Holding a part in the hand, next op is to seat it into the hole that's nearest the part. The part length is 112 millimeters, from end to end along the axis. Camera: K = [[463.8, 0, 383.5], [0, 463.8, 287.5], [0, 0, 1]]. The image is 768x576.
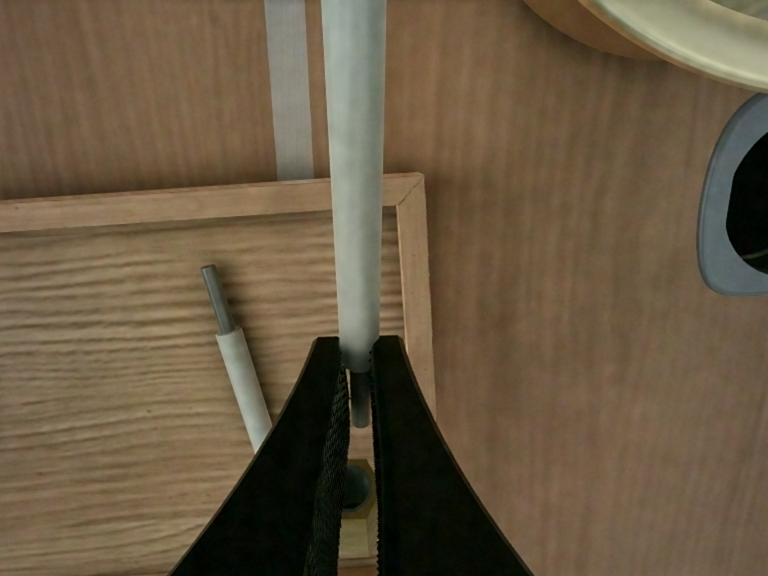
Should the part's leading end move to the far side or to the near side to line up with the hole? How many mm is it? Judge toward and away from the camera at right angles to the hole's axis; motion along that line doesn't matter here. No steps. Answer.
Near side, 9 mm

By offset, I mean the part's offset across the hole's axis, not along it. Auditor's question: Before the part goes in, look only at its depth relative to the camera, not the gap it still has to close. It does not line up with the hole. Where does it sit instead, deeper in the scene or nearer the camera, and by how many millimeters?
Deeper in the scene, 9 mm

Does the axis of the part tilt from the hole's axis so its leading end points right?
No

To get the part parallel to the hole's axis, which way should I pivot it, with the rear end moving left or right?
Left

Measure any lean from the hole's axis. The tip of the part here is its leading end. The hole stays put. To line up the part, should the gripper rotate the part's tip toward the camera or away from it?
Rotate the tip 10° away from the camera.

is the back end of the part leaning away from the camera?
yes

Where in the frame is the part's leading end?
(360, 420)

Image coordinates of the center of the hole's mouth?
(349, 488)

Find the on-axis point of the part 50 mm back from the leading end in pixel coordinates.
(358, 249)

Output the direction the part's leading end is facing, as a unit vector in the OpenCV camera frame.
[-0.02, 0.78, 0.63]

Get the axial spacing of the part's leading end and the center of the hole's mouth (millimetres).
18 mm

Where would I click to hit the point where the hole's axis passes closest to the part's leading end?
(345, 461)

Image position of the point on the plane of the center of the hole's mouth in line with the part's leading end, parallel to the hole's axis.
(362, 450)
